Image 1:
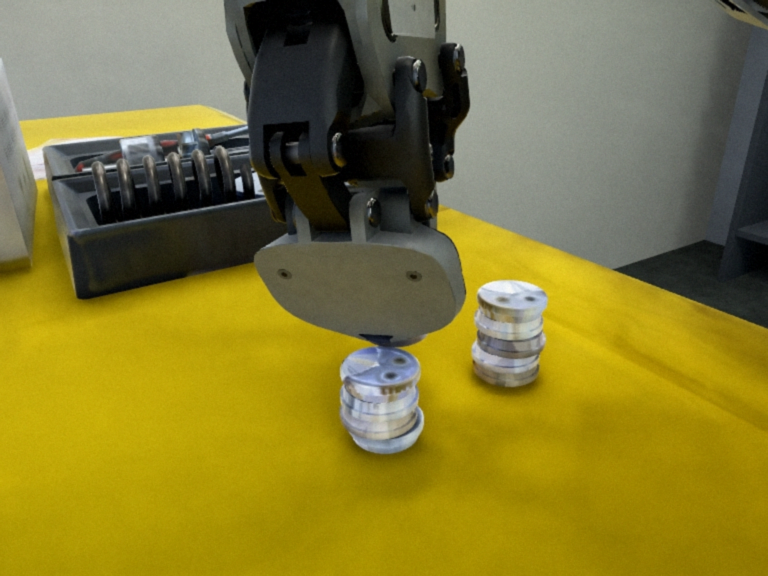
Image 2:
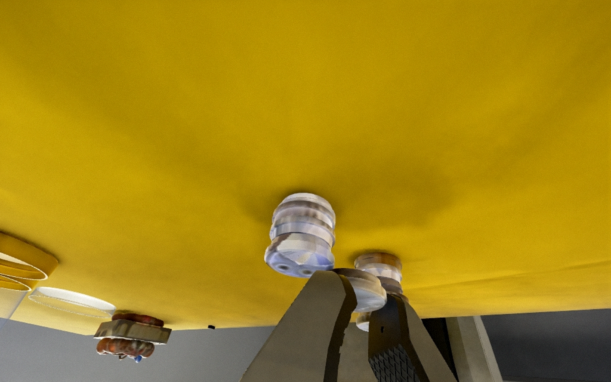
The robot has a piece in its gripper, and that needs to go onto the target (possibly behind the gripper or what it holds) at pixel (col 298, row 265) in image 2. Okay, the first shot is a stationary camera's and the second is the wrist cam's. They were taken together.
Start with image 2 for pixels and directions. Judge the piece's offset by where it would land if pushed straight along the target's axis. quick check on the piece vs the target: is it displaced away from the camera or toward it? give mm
away from the camera, 4 mm

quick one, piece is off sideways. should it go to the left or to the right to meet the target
to the left

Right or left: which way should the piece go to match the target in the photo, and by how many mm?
Left, 18 mm
